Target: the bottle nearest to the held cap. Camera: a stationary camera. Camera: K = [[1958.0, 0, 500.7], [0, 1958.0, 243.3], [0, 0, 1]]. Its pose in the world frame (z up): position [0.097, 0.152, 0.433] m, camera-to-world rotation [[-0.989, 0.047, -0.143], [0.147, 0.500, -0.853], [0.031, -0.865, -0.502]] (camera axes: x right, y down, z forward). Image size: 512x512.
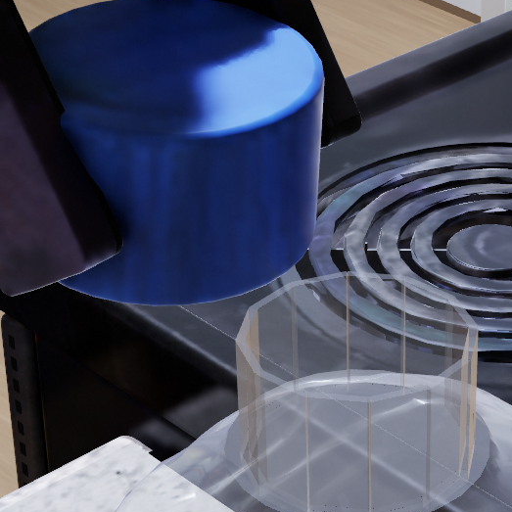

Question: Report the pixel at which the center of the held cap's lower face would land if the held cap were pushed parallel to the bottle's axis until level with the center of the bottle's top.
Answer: (174, 357)
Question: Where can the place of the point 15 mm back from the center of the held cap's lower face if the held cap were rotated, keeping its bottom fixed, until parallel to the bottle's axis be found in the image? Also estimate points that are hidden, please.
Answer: (159, 131)
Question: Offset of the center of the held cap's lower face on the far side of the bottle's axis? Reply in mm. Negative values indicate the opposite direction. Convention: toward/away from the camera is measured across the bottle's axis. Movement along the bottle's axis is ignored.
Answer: -4.7
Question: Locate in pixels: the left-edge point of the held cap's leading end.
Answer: (13, 224)
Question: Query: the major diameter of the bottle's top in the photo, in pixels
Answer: 241 px
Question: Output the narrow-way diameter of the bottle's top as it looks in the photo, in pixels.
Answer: 129 px
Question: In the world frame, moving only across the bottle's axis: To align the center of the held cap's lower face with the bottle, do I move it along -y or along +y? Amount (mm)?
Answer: -y, 4.0 mm
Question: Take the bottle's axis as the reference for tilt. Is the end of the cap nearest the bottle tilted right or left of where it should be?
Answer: left
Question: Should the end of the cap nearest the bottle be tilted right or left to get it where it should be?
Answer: right
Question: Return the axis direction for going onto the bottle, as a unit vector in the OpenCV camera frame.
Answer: [-0.03, 0.86, 0.50]
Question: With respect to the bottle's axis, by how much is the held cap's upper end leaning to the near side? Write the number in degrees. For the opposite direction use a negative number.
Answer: +3
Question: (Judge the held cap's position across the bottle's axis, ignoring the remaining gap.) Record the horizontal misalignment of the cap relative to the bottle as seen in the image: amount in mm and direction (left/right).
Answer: 27.2 mm left
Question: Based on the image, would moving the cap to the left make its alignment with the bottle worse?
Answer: Yes
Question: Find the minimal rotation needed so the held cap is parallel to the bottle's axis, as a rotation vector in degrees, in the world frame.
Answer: [3, 3, 0]
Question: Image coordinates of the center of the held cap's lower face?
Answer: (165, 226)
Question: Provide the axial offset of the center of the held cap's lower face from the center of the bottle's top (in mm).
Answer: 22.2 mm
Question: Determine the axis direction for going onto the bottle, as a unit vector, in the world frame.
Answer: [0.00, 0.00, -1.00]
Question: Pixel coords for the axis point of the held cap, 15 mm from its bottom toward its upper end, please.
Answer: (166, 133)
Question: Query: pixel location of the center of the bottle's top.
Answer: (358, 333)
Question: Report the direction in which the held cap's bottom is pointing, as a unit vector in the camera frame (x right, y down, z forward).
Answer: [-0.09, 0.84, 0.53]
